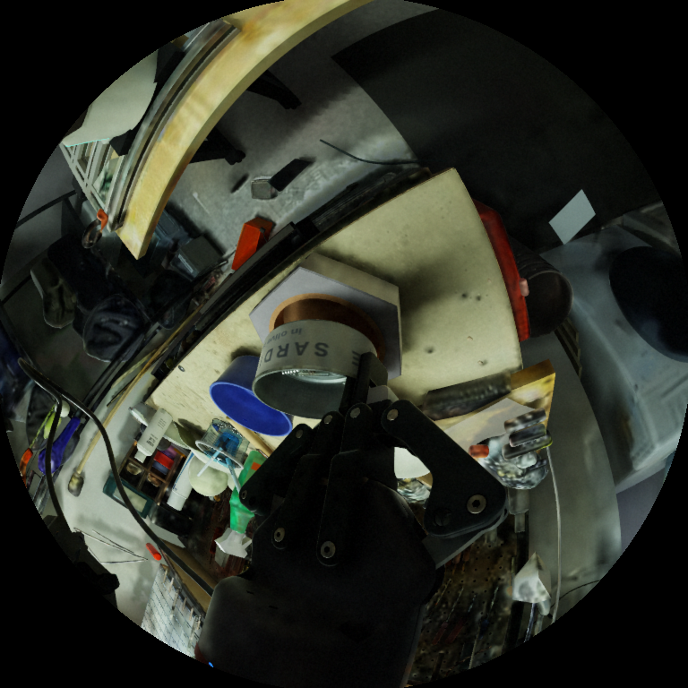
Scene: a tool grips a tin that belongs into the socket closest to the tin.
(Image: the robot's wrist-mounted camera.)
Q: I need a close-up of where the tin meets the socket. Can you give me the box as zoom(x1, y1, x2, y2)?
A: zoom(220, 230, 400, 410)
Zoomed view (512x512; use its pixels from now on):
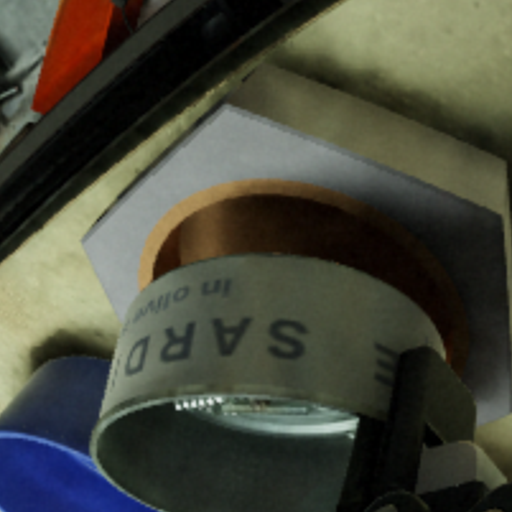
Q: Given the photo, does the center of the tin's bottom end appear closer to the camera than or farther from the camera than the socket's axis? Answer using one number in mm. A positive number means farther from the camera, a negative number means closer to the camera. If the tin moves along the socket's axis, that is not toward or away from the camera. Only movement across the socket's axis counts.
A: -1
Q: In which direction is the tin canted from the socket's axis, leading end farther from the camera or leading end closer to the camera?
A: closer
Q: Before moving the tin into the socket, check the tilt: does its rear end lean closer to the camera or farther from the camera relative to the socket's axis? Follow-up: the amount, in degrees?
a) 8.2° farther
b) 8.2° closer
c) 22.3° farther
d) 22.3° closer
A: a
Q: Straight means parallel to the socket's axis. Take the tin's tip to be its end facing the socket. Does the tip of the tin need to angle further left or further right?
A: Further right
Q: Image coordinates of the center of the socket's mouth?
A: (295, 329)
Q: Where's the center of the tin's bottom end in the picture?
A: (282, 355)
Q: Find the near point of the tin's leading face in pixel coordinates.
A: (328, 256)
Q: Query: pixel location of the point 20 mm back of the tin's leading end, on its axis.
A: (275, 425)
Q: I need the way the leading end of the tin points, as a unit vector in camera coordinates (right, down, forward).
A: [0.03, -0.81, 0.58]
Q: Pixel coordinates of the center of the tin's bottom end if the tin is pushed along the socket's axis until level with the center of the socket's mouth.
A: (294, 326)
